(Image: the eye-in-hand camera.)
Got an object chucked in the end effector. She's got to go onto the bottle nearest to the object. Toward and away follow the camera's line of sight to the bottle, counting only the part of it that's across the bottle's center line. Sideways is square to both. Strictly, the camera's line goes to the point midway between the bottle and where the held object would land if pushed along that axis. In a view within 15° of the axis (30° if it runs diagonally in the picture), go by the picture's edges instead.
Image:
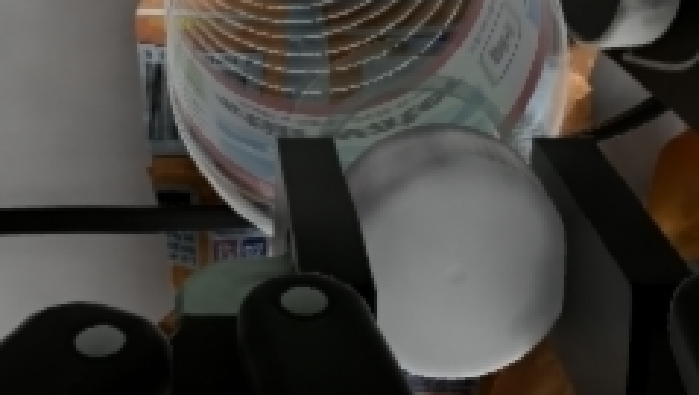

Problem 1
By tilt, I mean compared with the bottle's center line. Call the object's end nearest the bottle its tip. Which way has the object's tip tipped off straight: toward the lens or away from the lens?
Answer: Away from the lens, by 6.4°.
